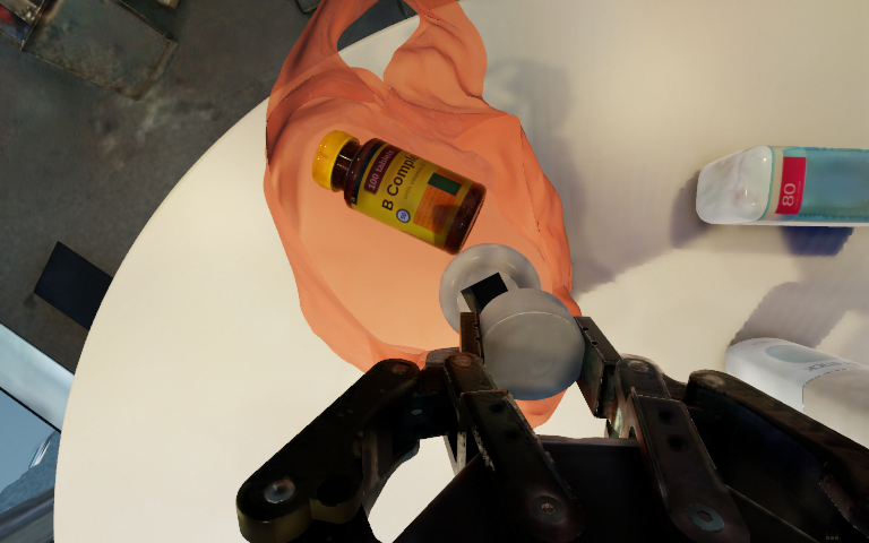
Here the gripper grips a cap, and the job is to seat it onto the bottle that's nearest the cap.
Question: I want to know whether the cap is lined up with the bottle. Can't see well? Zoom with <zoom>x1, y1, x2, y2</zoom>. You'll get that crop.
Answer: <zoom>390, 200, 630, 440</zoom>
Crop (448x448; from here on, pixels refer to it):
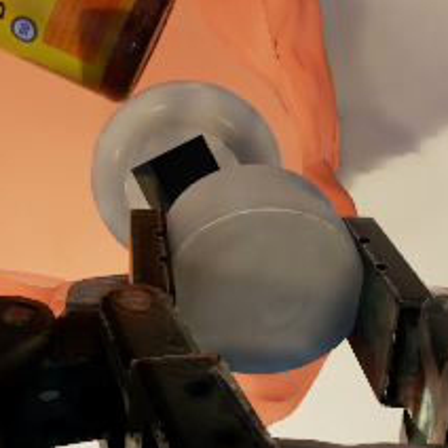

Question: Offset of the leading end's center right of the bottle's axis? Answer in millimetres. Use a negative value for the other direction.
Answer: 14.2

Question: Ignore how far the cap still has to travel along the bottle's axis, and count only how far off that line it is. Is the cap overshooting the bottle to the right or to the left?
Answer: right

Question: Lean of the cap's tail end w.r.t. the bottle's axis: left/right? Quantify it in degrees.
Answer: right, 4°

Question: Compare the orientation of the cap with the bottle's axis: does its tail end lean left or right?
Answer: right

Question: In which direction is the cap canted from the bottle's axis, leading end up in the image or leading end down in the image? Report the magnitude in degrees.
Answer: up, 22°

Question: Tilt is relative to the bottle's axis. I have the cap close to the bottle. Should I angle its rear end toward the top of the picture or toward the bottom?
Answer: Top

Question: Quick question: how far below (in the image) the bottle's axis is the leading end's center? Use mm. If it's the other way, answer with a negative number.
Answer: 6.9

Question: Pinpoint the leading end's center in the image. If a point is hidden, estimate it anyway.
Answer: (249, 243)

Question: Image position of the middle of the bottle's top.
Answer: (184, 187)

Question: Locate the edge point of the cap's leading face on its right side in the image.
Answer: (340, 241)

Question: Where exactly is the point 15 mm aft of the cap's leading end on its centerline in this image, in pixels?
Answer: (259, 285)

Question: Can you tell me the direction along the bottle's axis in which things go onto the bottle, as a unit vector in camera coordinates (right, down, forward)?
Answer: [0.14, -0.06, 0.99]

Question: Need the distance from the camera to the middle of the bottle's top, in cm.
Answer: 20.8 cm

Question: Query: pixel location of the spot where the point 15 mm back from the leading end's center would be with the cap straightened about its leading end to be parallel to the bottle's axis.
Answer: (255, 258)

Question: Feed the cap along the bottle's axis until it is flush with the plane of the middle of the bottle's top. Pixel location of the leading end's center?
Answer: (238, 214)
